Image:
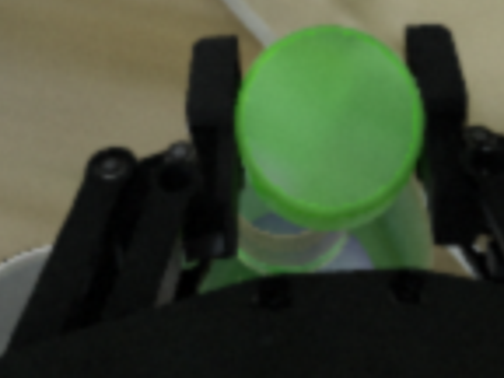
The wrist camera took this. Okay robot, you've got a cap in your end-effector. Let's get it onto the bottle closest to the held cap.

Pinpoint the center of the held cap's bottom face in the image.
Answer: [327, 136]

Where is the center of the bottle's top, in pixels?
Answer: [285, 170]

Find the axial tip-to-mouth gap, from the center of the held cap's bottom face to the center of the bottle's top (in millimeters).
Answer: 11.2

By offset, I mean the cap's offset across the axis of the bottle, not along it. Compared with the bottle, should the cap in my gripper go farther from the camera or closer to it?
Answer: It should go closer to the camera.

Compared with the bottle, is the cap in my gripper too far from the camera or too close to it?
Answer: It's too far from the camera.

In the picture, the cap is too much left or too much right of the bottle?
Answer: Too much right

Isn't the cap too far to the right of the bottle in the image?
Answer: Yes

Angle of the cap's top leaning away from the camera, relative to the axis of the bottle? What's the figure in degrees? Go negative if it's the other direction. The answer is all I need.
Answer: -8.4

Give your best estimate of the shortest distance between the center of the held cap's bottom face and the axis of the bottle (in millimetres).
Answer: 8.0
